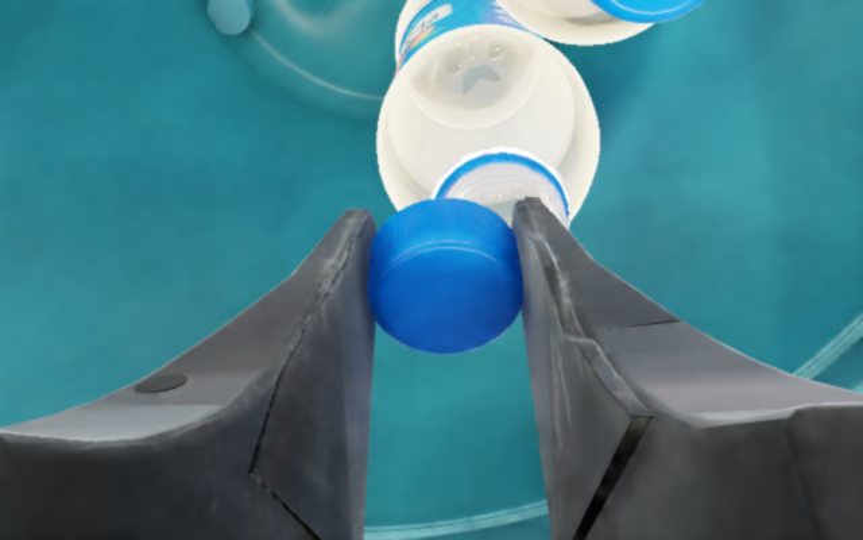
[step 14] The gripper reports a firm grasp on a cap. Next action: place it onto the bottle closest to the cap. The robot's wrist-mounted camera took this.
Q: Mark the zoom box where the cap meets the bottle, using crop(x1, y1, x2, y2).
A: crop(270, 70, 730, 530)
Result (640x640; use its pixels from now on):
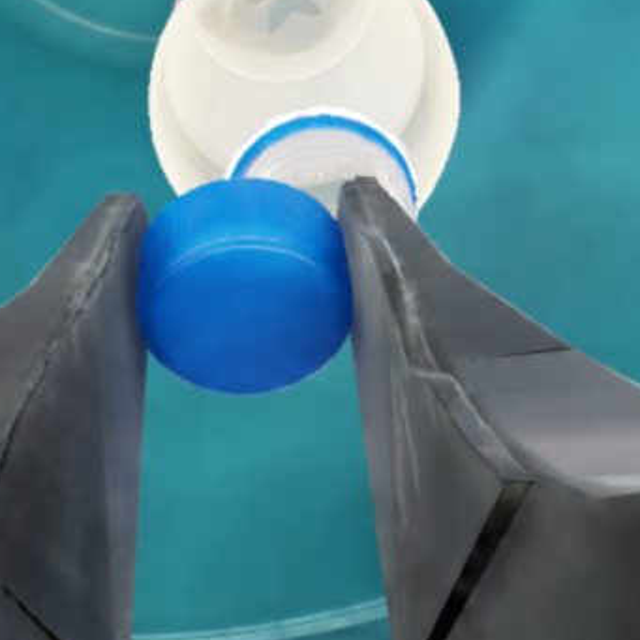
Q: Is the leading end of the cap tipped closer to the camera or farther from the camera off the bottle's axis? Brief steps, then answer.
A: If it were straight, the cap would be seen about 28° from end-on
It's seen about 37° from end-on
Its back end leans 37 - 28 = 9° farther from the camera, so its leading end points closer to the camera
Answer: Closer
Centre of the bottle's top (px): (328, 245)
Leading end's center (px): (243, 265)
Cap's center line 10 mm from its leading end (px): (245, 309)
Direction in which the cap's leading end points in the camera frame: [-0.02, -0.61, 0.79]
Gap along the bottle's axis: 4.0 mm
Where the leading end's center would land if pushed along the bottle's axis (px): (242, 252)
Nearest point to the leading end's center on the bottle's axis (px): (331, 258)
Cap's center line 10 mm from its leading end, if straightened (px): (244, 300)
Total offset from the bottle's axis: 12.8 mm
